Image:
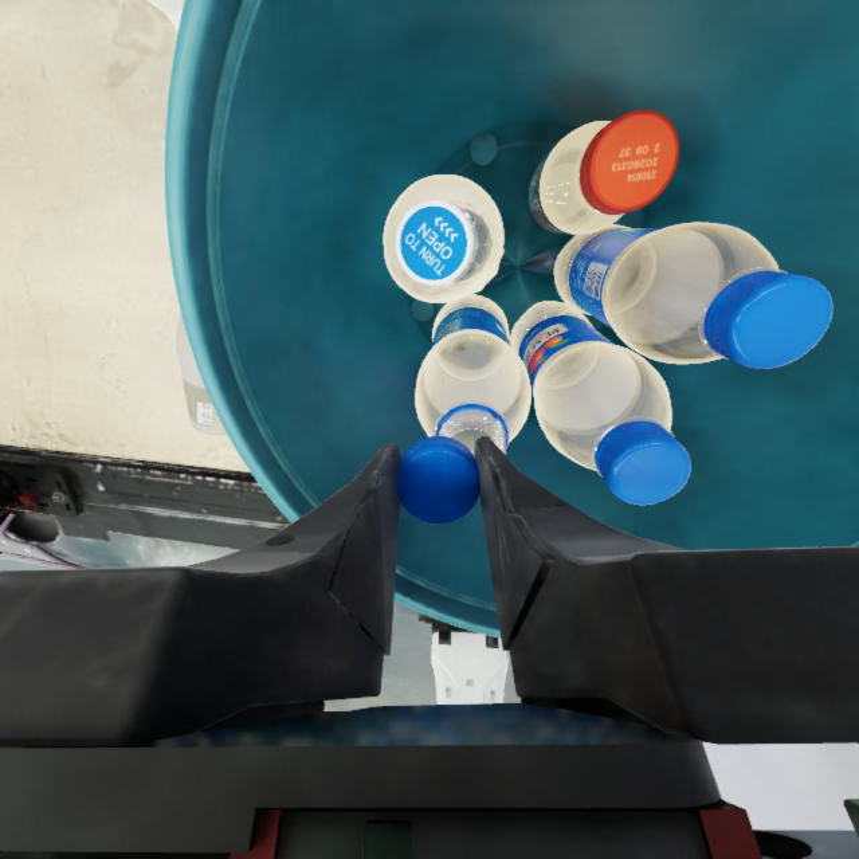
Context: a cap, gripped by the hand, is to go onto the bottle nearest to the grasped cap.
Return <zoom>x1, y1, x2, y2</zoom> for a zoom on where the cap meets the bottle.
<zoom>320, 390, 520, 590</zoom>
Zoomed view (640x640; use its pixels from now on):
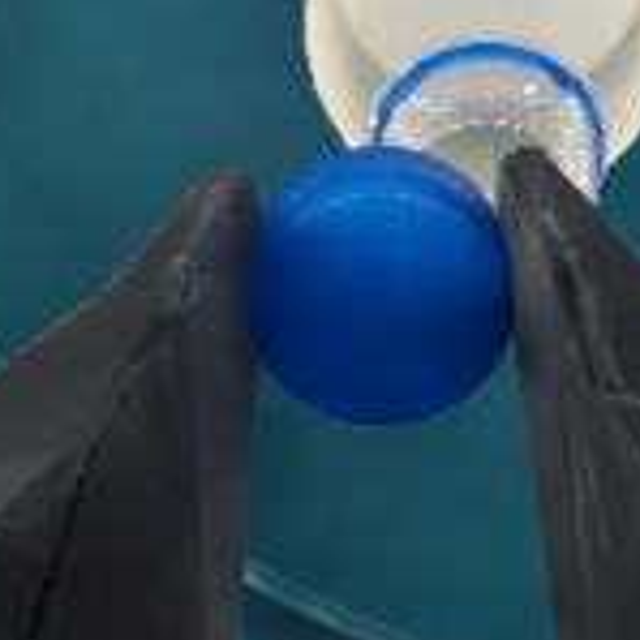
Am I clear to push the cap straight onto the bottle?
Not yet. Tilt the cap's tail end 4° to the left and 14° away from the viewer, pivoting on its leading end. Shift the cap 12.4 mm to the right and 4.2 mm toward the viewer. Then guide it straight on.
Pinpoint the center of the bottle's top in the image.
(487,204)
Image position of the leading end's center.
(380,269)
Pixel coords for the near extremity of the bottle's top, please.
(495,113)
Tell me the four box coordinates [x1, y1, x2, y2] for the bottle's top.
[386, 114, 589, 288]
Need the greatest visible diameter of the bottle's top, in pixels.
203 px
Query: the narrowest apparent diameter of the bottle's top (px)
174 px
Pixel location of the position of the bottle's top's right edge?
(590,211)
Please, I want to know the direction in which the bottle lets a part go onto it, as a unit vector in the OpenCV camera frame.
[0.09, -0.45, 0.89]
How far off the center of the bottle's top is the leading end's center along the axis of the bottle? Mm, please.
9.5 mm
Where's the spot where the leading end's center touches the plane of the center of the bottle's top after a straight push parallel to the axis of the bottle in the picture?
(386,227)
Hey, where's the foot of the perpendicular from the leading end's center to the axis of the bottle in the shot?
(488,246)
